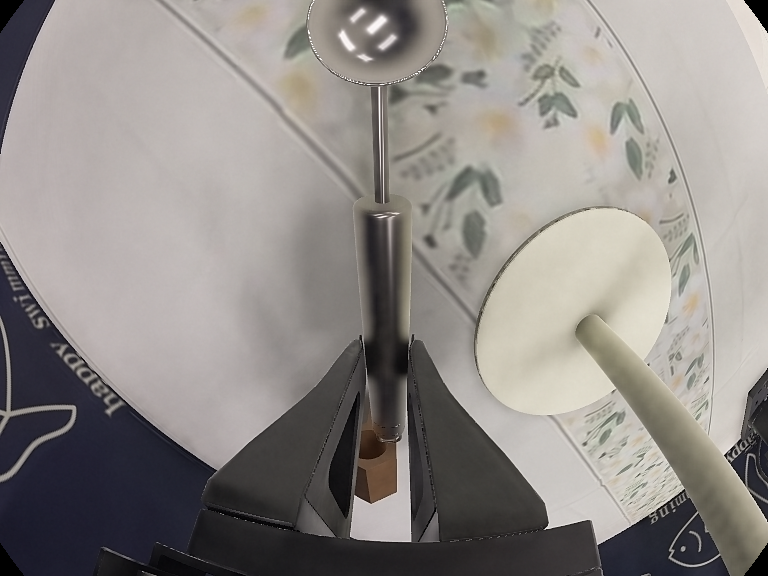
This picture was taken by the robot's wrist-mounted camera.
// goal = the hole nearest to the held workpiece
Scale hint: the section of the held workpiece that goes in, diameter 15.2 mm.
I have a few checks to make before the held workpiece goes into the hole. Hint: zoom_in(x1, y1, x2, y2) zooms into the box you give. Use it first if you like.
zoom_in(320, 340, 480, 500)
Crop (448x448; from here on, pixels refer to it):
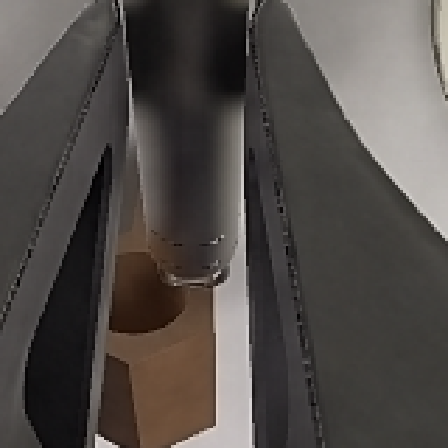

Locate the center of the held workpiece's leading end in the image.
(194, 286)

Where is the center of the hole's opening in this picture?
(134, 291)

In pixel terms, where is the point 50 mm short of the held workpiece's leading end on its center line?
(189, 123)

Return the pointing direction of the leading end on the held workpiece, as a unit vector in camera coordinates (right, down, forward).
[0.03, 0.82, 0.57]

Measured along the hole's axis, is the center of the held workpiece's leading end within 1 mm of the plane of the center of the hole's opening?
Yes

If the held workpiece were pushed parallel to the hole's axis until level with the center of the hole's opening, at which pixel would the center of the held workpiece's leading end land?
(194, 287)

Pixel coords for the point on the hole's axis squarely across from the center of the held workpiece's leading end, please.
(134, 290)

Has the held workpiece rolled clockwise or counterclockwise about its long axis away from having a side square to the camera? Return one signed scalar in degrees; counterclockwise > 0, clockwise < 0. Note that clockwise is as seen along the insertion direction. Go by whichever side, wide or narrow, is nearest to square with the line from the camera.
-3

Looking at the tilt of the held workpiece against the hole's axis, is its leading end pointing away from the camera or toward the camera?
Away

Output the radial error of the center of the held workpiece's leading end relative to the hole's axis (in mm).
11 mm
